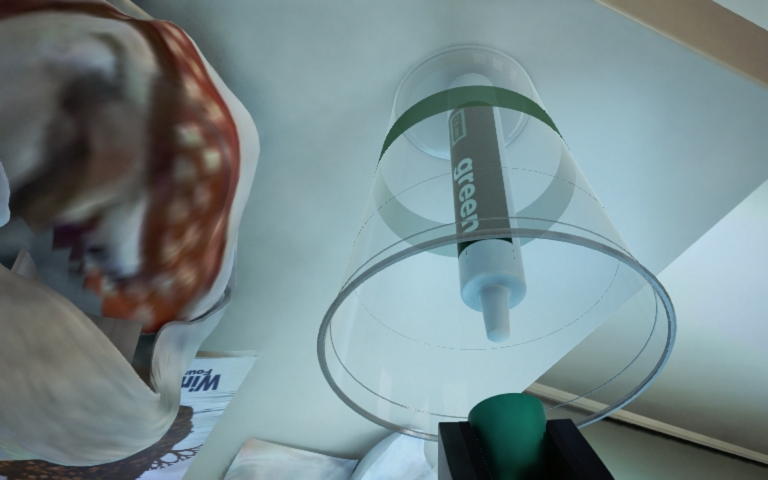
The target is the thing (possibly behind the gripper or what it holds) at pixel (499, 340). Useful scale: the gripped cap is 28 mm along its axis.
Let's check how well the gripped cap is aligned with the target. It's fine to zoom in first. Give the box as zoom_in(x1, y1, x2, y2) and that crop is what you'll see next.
zoom_in(410, 230, 660, 480)
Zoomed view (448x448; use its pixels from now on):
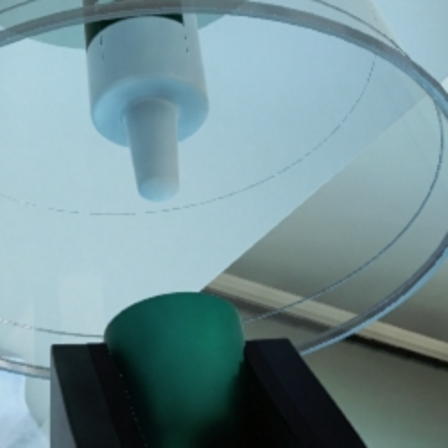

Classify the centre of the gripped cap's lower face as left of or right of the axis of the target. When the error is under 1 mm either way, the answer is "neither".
neither

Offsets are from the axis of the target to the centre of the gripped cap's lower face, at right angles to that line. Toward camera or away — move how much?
8.1 mm away from the camera.
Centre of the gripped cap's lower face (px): (170, 325)
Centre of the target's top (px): (159, 197)
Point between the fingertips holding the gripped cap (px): (168, 416)
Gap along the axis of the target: 25.6 mm
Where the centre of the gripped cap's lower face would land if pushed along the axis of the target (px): (150, 163)
